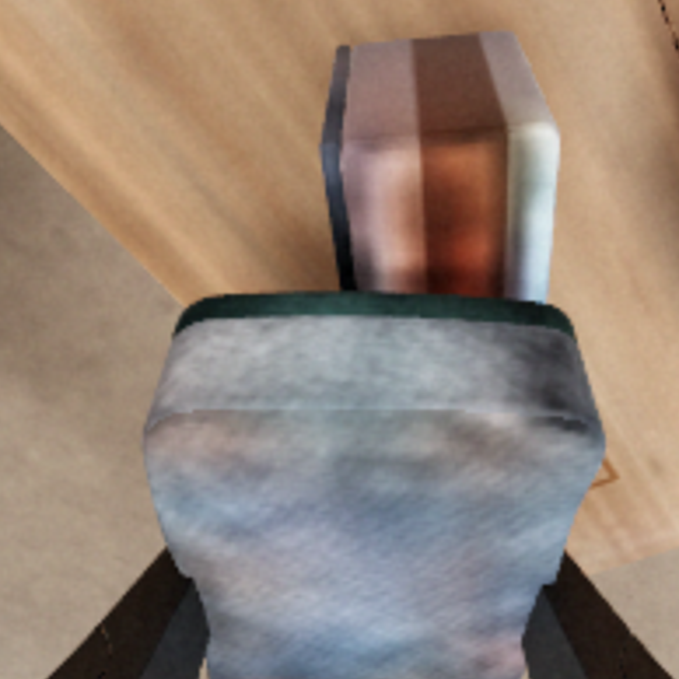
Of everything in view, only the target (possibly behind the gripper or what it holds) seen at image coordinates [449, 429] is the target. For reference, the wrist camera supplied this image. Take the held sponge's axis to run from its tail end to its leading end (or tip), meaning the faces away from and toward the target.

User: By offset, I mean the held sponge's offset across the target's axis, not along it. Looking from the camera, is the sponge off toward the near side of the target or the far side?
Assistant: Far side

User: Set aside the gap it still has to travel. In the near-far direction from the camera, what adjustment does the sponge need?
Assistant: Move it nearer the camera.

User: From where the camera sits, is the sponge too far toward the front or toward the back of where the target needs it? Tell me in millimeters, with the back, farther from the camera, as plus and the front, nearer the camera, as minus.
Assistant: +2 mm

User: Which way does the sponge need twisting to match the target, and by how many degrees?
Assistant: Counterclockwise, 6.5°

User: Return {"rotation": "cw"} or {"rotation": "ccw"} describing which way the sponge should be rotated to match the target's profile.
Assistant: {"rotation": "ccw"}

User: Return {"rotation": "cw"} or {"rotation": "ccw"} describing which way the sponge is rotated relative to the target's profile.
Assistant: {"rotation": "cw"}

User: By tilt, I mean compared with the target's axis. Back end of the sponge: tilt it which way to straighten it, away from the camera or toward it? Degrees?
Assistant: Toward the camera, 3.1°

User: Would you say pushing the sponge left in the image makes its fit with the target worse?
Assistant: Yes
